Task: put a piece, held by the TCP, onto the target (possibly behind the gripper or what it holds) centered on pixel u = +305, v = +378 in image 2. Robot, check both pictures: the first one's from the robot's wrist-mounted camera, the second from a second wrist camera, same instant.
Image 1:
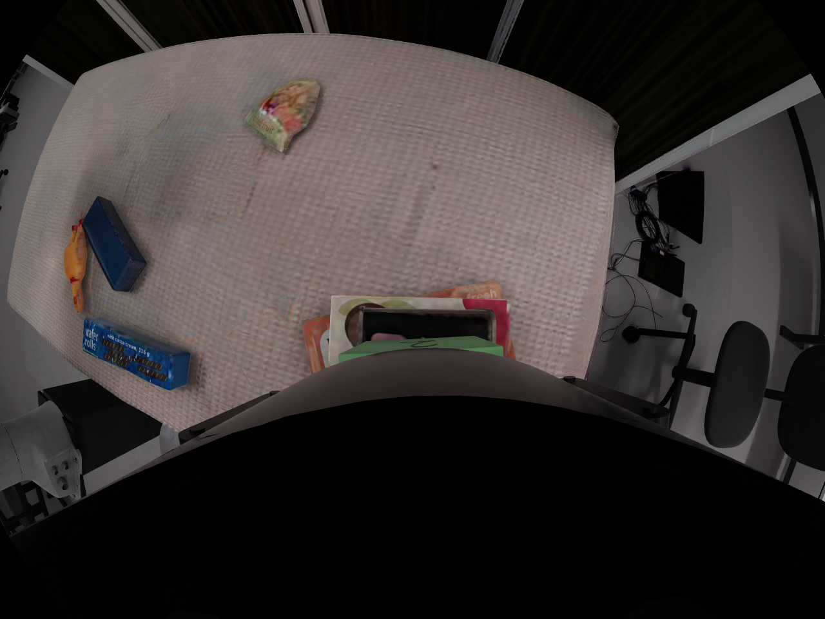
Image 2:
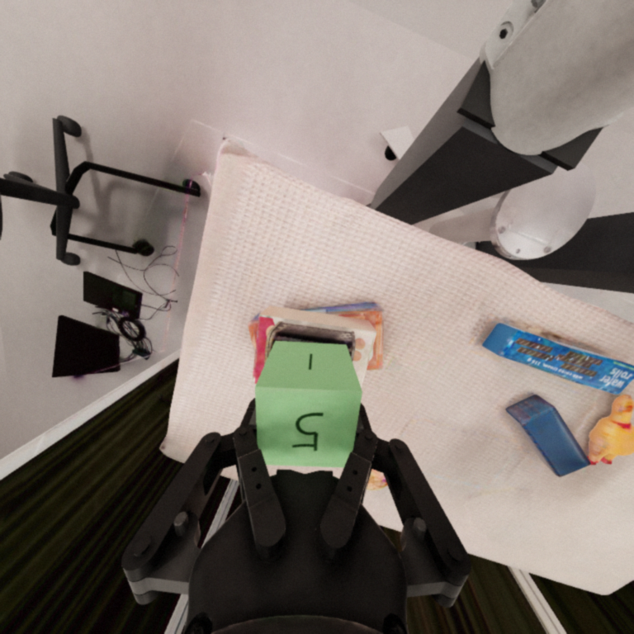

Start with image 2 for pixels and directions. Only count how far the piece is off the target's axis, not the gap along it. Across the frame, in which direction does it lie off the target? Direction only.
right
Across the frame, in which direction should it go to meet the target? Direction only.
left
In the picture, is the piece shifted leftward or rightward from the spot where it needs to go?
It's shifted rightward.
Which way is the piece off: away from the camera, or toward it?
toward
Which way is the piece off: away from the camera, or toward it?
toward
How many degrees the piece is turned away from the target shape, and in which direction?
4° counterclockwise
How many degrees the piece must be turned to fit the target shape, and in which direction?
4° clockwise
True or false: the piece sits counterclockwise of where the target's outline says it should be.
True.
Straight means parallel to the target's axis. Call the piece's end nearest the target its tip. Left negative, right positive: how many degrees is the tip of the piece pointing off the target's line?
-3°
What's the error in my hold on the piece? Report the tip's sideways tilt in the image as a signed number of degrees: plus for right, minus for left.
-3°
